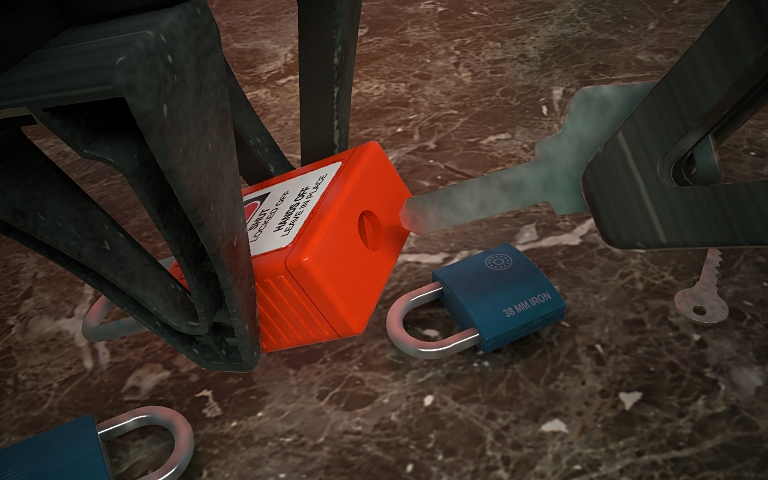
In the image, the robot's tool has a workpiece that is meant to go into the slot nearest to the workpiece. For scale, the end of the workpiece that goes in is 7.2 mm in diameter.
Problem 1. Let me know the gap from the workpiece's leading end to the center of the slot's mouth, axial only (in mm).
8.7
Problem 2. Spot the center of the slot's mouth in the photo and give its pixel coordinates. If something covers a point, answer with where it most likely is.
(371, 230)
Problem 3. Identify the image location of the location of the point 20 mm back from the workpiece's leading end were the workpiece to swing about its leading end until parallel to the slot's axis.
(496, 192)
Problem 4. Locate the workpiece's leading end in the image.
(402, 219)
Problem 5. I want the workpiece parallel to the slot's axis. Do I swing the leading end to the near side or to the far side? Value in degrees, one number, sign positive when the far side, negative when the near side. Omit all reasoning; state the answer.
0
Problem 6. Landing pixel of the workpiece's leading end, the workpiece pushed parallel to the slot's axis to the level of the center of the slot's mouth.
(366, 230)
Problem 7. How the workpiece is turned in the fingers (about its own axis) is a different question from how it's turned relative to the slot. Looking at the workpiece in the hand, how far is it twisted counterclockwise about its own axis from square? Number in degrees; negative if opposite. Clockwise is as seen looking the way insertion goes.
14
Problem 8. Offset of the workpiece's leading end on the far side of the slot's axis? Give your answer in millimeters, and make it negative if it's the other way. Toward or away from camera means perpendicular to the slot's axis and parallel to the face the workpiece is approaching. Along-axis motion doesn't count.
-1.6
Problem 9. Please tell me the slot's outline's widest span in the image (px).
43
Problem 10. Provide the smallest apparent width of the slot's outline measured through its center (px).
24
